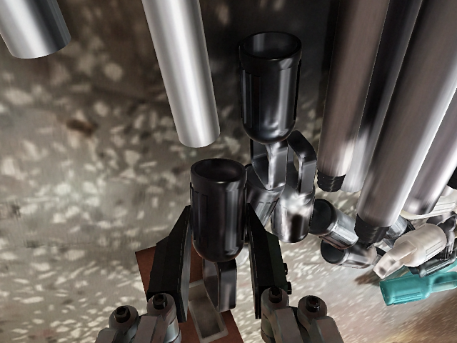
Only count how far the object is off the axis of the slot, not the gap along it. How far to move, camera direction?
3.1 mm toward the camera.

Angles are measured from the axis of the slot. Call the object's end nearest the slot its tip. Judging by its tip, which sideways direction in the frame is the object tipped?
Left

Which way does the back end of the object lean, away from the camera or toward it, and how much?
Away from the camera, 18 degrees.

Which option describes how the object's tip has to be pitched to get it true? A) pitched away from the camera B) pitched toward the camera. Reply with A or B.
A

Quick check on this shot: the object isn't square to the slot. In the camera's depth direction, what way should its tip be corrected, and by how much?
Away from the camera, 18°

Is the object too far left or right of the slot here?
right

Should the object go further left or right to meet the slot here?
left

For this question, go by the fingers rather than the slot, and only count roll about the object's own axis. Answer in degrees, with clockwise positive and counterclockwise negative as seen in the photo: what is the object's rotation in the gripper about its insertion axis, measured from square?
-21°

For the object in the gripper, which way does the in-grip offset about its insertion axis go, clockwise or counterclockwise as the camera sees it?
counterclockwise

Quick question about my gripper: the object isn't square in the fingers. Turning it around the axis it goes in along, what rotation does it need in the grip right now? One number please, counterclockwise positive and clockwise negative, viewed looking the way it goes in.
-21°
